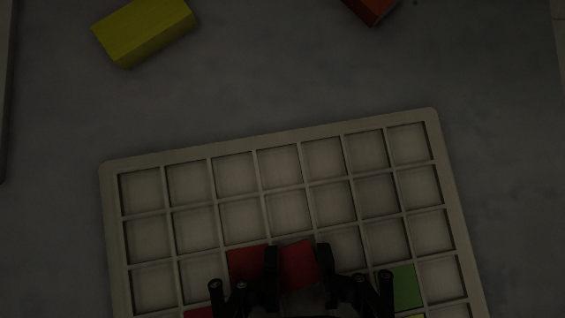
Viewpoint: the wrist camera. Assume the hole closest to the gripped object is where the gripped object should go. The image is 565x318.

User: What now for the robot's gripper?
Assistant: Tilt the gripped object's back end 3° right and 5° up in the image, pivoting on its leading end. Twist it 9° clockwise, as seen from its back end. Move the gripped object 1.4 mm right and 2.3 mm up in the image. Then guide it straight in.
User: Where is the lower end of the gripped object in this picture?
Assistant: [295, 265]
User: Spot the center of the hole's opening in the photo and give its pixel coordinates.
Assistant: [297, 259]
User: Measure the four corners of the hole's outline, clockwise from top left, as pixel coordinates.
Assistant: [271, 242], [314, 233], [322, 277], [279, 286]
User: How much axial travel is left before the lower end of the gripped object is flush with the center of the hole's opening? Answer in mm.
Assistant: Unclear when looking along the axis: roughly 0 to 15 mm. A look from the side would help.
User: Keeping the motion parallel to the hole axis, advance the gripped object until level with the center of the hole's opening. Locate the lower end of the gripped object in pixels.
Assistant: [294, 263]
